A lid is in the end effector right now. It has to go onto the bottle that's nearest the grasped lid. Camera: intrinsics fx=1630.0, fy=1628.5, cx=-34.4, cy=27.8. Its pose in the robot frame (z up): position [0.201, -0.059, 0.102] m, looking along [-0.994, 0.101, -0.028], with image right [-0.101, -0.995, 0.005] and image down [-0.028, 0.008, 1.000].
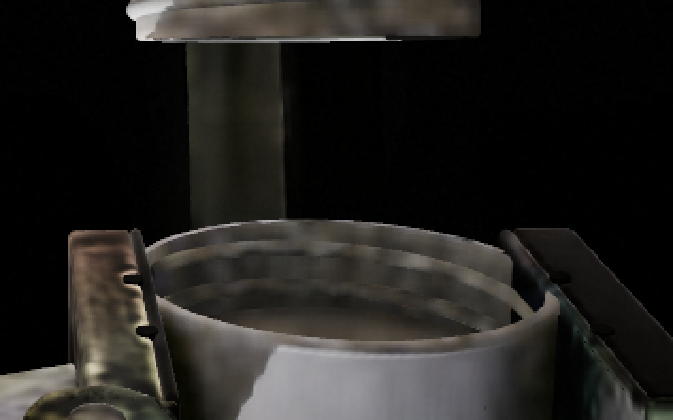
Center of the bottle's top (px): (304, 38)
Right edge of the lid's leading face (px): (559, 285)
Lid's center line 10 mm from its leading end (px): (335, 374)
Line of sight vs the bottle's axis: 89°
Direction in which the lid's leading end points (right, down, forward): [-0.01, -0.99, -0.15]
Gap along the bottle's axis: 23 mm
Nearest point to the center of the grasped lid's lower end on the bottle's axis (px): (307, 259)
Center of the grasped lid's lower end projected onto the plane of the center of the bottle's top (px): (335, 36)
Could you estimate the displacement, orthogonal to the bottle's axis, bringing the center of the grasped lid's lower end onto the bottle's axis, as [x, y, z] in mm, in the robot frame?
[-12.6, 1.6, 0.0]
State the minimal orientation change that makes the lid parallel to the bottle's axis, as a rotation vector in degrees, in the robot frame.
[1, 10, 0]
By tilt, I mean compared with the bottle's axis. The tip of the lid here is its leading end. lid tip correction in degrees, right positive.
-2
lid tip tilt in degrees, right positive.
2
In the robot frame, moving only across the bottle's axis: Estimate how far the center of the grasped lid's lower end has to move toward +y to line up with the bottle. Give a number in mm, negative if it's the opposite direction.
2
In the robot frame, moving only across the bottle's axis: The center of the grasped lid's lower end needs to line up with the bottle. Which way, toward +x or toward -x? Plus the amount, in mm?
13 mm -x
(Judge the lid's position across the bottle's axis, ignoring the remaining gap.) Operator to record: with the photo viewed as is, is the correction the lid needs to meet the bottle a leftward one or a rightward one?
Leftward
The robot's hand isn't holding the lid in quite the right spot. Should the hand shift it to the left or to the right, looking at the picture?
It should shift it to the left.
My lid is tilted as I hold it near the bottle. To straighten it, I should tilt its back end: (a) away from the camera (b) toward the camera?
b
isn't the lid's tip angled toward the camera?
yes
